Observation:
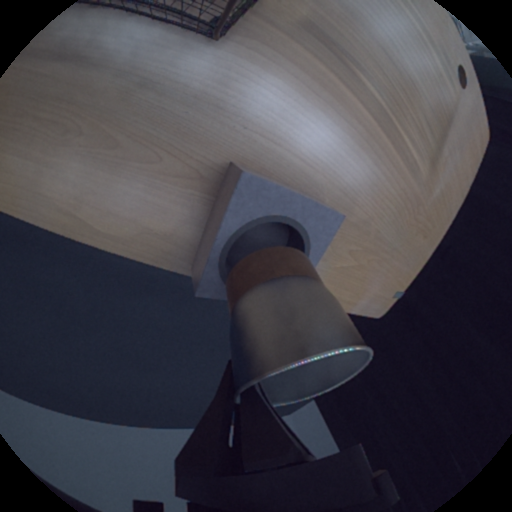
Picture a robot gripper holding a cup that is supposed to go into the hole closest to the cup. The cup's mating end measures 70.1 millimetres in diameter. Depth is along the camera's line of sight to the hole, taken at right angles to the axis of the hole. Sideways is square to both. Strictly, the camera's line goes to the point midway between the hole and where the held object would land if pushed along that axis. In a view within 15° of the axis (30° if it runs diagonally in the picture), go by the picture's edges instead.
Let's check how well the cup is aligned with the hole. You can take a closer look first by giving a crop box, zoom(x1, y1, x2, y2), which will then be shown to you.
zoom(150, 160, 400, 410)
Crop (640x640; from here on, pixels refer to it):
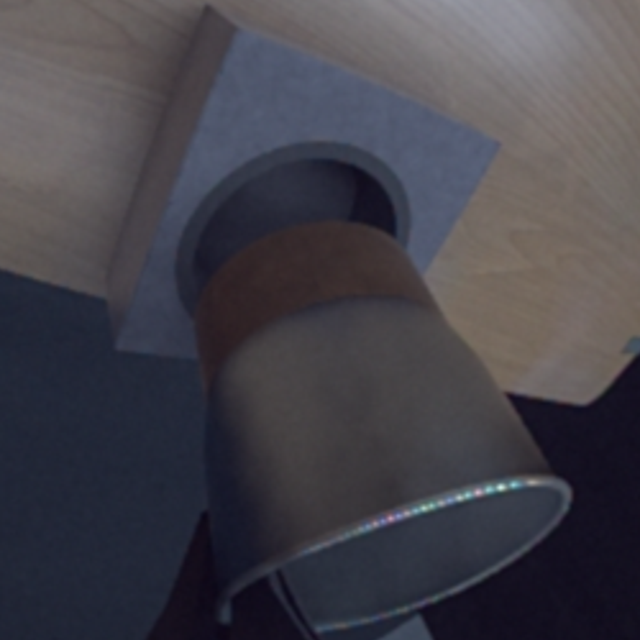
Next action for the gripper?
Tilt the cup's rear end 7° right, pivoting on its leading end. Move the cup 6.6 mm right. Then slide it straight in.
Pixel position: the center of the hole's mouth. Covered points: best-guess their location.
[300, 258]
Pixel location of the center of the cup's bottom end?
[309, 315]
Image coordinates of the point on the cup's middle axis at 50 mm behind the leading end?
[359, 457]
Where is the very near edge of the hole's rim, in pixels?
[254, 176]
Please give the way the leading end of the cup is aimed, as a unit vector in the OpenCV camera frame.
[-0.19, -0.60, 0.78]
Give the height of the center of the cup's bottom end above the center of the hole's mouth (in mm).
24.6 mm
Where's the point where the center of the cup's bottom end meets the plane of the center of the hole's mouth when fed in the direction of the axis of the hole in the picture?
[283, 267]
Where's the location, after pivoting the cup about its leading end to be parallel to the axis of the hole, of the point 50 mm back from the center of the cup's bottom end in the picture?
[382, 446]
